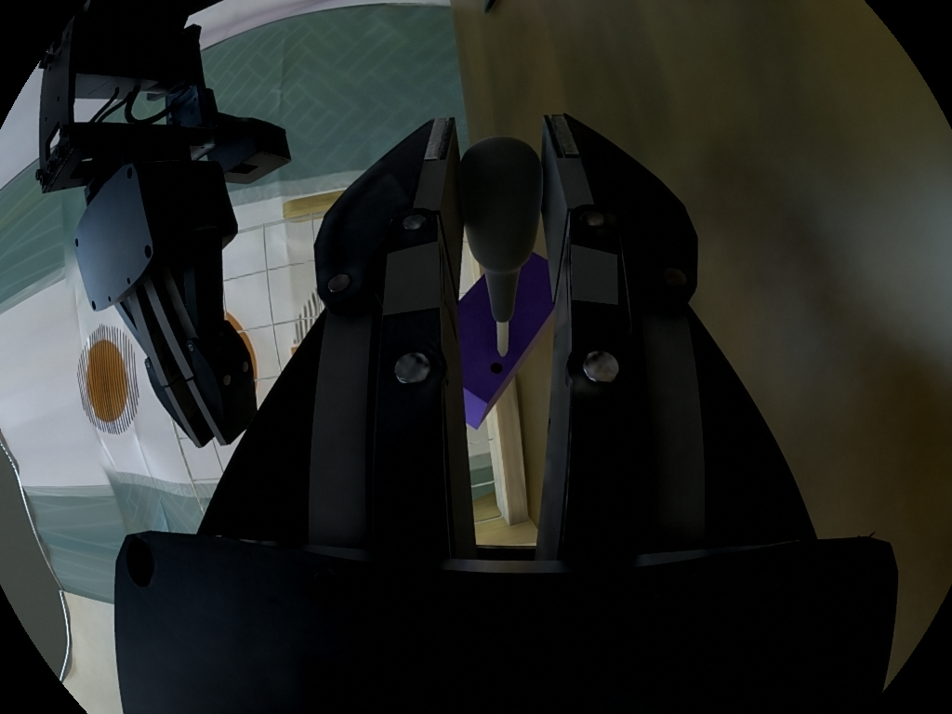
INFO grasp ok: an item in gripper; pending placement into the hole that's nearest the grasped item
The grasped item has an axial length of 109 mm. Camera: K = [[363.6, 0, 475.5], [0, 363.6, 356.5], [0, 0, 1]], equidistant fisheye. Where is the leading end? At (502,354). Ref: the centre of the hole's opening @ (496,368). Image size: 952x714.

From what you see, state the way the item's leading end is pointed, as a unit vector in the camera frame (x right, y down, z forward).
[0.07, 0.44, 0.90]

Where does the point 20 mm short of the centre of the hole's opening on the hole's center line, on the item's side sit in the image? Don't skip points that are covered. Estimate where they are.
(504,347)

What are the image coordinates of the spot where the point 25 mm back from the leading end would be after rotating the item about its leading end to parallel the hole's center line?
(513,326)

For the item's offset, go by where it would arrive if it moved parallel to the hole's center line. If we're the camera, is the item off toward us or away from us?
away from us

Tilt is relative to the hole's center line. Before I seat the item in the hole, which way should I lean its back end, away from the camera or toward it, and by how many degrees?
Away from the camera, by 5 degrees.

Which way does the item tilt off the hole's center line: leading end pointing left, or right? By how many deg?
9° right

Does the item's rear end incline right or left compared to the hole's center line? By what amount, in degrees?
9° left
